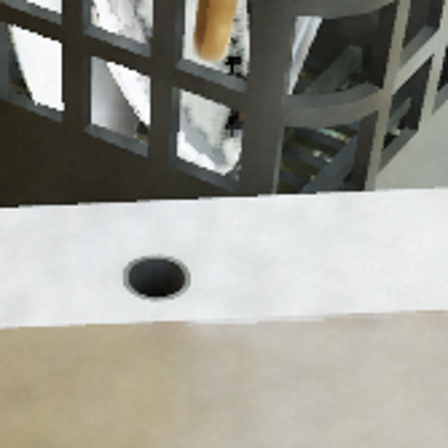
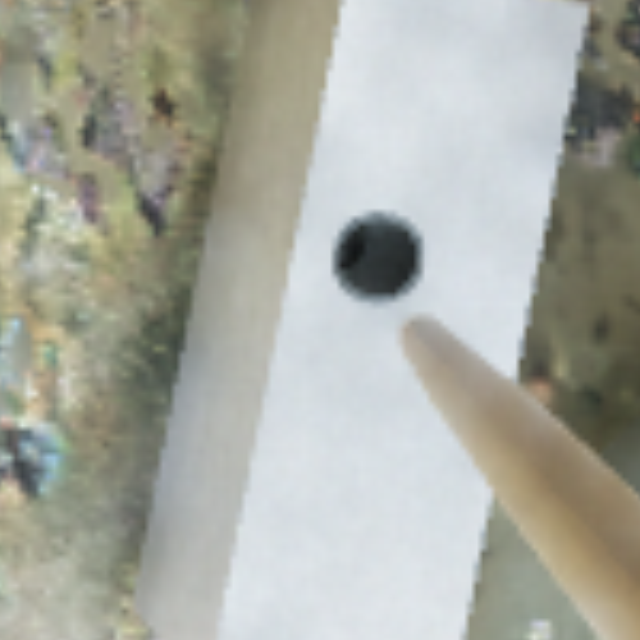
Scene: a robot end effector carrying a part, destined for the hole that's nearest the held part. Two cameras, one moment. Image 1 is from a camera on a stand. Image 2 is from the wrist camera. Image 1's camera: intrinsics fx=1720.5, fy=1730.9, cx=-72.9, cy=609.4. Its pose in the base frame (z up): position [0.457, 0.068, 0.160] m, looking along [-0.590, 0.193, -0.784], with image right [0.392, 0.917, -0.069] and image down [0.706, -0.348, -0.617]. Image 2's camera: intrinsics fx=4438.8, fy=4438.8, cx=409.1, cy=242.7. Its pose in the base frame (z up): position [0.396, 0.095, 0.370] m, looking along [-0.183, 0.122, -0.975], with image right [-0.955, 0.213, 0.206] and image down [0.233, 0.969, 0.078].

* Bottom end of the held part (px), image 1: (209, 50)
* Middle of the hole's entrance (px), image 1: (156, 277)
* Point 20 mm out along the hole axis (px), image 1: (164, 114)
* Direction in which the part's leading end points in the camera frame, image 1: [0.00, 0.57, 0.82]
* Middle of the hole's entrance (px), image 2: (378, 257)
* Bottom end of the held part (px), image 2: (420, 335)
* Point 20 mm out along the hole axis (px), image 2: (433, 280)
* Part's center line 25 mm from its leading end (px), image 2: (472, 397)
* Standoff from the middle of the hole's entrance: 28.2 mm
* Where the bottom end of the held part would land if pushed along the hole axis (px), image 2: (343, 299)
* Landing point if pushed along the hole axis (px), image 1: (193, 289)
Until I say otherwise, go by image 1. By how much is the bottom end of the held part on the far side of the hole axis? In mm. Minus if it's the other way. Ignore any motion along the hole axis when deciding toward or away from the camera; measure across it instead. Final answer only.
-1.6
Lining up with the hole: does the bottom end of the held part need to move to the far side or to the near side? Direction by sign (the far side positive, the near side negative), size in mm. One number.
1.6
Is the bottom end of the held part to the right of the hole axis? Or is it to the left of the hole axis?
Right
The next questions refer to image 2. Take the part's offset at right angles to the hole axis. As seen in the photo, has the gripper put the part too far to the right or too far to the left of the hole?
It has put it too far to the left.
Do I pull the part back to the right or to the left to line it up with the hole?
right
